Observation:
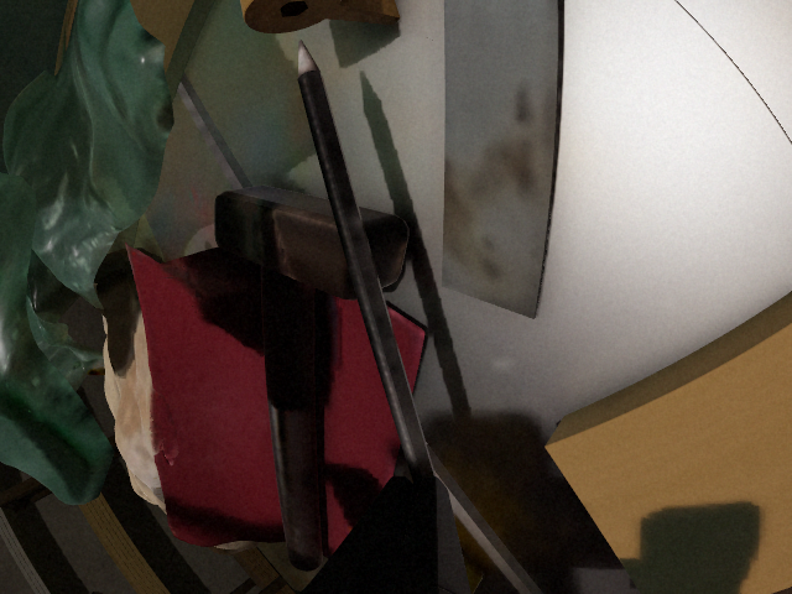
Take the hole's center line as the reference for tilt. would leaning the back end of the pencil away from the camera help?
yes
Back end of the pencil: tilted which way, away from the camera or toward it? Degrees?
Toward the camera, 4°
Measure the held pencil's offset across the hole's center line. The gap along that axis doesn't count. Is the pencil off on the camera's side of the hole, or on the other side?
the other side
